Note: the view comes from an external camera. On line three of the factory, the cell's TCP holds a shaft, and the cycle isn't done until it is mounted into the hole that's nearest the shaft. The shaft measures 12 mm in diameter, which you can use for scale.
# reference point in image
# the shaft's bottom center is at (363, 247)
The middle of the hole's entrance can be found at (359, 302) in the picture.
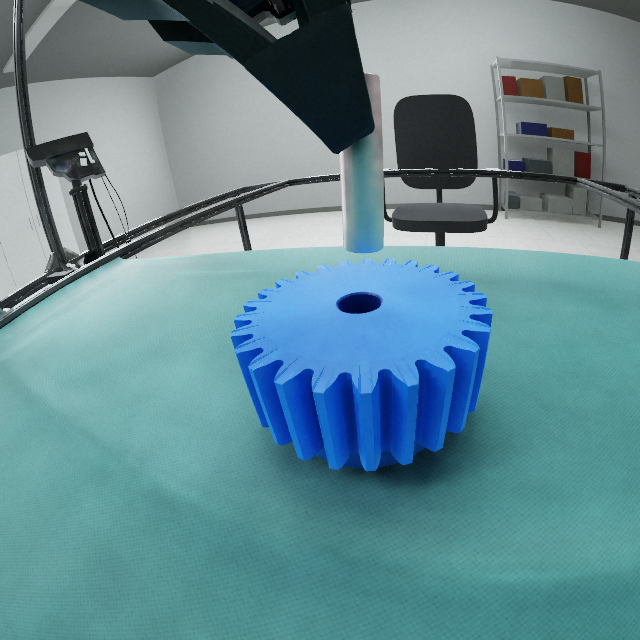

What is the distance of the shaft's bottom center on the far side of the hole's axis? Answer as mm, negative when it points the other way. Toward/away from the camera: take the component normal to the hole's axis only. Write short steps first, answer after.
Bottom at (363, 247), hole at (359, 302)
Gap along the axis ≈ 16.4 mm
Pushed straight in, it lands at (368, 296)
Its miss has a component of 4.7 px further from the camera
Scale that way ≈ 1.43 px/mm
Offset = 4.7 / 1.43 = 3.3 mm
So: 3.3
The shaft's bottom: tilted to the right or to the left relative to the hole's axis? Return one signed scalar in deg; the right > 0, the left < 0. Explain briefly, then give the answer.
Bottom at (363, 247)
30 mm back along its center line: (360, 145)
If it were straight, that would be at (352, 146)
The difference has a component of 8.7 px to the right
At about 3.66 px/mm, that's 8.7 / 3.66 = 2.4 mm
Its upper end leans asin(2.4 / 30) = 5° that way, so its bottom points to the left
So: -5
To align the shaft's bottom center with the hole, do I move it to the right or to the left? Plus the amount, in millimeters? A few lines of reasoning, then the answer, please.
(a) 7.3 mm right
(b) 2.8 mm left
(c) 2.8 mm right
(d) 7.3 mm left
Bottom at (363, 247), hole at (359, 302)
Gap along the axis ≈ 16.4 mm
Pushed straight in, it lands at (368, 296)
Its miss has a component of 9.0 px to the right
Scale that way ≈ 3.18 px/mm
Offset = 9.0 / 3.18 = 2.8 mm
So: b
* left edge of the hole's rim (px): (337, 304)
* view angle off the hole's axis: 63°
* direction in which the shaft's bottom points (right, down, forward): [0.06, 0.86, 0.51]
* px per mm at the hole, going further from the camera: 1.5
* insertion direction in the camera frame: [0.14, 0.86, 0.49]
